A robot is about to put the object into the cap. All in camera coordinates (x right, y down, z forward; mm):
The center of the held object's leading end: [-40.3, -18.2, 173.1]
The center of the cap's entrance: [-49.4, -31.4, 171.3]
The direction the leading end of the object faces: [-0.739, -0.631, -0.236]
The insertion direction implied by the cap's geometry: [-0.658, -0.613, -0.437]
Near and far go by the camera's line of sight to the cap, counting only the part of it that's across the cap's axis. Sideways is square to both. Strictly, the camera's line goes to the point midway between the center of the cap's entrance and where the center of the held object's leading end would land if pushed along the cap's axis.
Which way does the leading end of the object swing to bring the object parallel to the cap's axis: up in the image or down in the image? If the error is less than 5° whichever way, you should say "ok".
ok
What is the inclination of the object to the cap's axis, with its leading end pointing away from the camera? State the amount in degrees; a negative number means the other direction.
12
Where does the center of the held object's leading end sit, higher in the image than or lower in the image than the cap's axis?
Lower
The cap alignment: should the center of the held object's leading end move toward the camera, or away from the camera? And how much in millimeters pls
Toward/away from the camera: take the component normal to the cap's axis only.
Away, 4.9 mm
